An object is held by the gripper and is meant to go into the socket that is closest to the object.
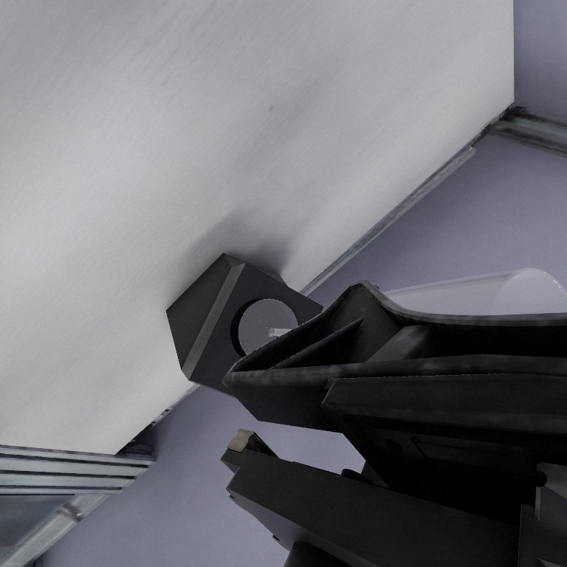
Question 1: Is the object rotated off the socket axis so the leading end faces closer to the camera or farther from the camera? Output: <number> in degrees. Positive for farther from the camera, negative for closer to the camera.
1
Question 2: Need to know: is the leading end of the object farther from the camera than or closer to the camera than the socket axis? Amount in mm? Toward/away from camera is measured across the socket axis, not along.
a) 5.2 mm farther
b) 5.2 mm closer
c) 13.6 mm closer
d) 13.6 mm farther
a
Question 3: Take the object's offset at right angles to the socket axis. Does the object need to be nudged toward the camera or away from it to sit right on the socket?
Toward it
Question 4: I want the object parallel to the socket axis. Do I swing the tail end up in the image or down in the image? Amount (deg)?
3 deg down
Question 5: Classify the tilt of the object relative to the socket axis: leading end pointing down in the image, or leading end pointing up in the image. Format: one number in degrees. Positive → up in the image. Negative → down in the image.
-3
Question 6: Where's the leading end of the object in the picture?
x=269, y=331
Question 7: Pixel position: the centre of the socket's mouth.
x=262, y=330
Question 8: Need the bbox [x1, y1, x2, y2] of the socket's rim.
[230, 298, 291, 363]
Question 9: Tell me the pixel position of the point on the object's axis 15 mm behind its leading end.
x=276, y=331
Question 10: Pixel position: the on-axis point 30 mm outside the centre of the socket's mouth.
x=276, y=333
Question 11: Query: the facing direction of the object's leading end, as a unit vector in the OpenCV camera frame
[-0.43, 0.10, 0.90]
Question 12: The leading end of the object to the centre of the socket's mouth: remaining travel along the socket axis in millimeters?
3.8 mm
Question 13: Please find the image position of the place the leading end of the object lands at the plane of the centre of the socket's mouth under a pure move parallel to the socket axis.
x=267, y=330
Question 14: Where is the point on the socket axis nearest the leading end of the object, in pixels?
x=263, y=330
